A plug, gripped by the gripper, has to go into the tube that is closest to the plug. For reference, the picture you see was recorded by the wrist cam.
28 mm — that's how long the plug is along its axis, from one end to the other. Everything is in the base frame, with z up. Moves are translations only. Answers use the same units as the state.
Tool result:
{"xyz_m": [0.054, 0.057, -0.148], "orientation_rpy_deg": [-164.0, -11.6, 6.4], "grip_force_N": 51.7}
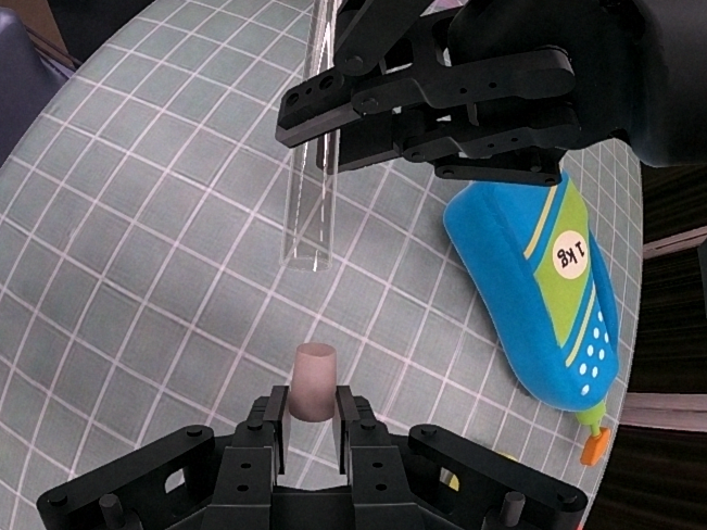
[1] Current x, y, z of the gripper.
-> [0.054, 0.057, -0.148]

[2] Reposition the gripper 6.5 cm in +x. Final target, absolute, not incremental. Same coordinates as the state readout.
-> [0.119, 0.057, -0.148]
